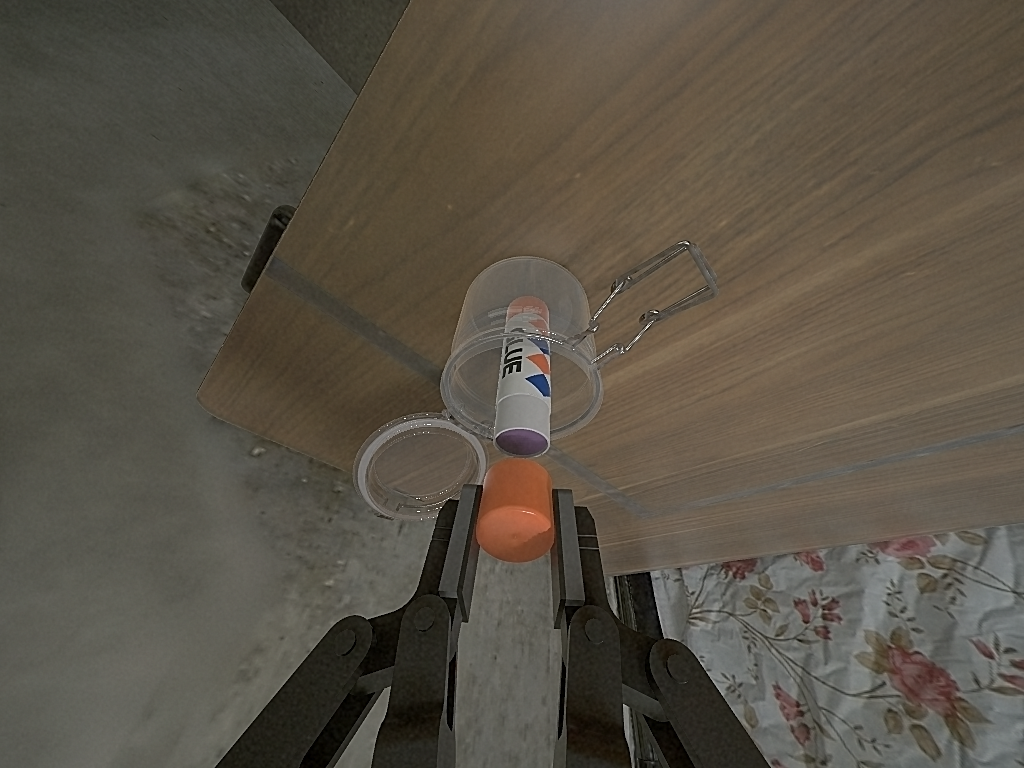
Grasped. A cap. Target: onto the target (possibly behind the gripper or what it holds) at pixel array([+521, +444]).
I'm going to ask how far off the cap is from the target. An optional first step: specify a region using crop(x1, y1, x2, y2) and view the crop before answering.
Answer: crop(450, 360, 650, 560)
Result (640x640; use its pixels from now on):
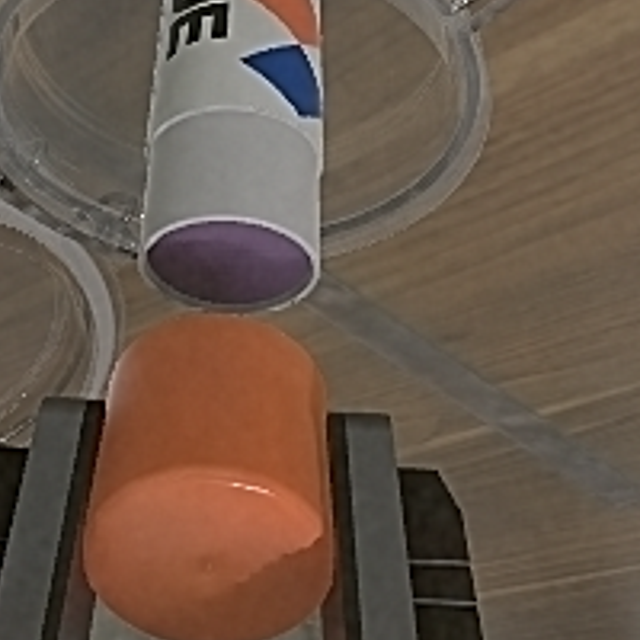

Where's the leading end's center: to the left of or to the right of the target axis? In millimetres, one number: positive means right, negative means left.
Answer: -1

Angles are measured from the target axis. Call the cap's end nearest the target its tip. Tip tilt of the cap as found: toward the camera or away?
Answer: As found, the tip is tilted 22° away from the camera.
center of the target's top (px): [228, 269]
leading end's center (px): [217, 400]
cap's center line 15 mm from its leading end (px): [211, 495]
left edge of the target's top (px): [137, 264]
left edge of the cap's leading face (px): [109, 393]
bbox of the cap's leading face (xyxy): [109, 312, 326, 480]
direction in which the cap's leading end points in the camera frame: [0.06, -0.43, 0.90]
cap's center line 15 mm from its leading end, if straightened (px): [210, 523]
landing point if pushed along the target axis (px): [224, 270]
